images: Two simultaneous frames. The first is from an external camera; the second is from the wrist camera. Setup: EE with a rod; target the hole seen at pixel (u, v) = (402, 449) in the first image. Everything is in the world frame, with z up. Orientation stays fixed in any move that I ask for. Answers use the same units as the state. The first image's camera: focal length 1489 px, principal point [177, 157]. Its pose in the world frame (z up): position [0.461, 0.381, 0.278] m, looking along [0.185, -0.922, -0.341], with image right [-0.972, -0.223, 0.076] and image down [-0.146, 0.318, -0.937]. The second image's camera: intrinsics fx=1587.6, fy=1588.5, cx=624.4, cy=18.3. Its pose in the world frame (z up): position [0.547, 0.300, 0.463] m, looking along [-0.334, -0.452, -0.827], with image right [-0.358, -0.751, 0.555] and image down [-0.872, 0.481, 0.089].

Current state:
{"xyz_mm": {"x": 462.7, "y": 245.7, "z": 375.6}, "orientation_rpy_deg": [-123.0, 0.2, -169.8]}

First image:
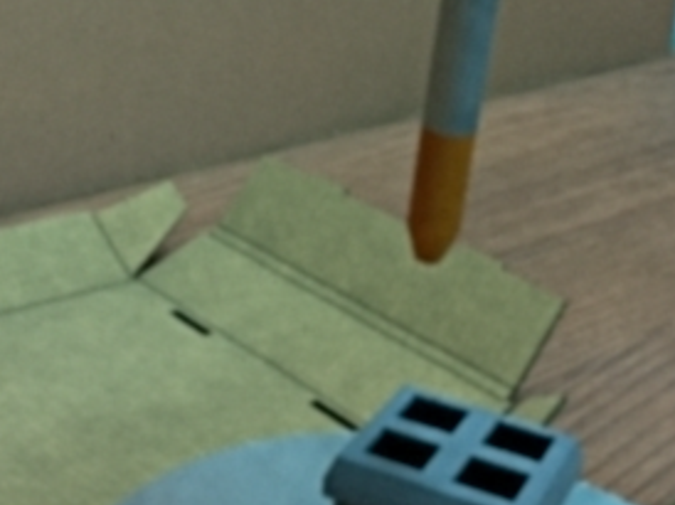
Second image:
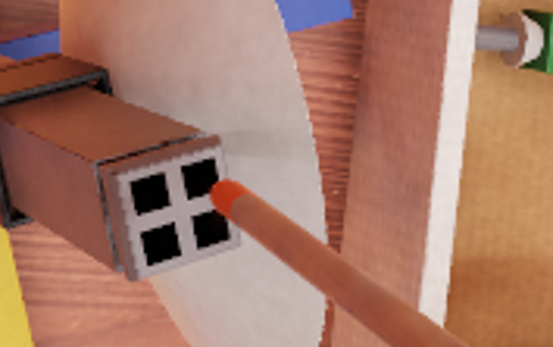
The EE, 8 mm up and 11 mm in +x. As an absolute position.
{"x": 473.7, "y": 245.7, "z": 383.6}
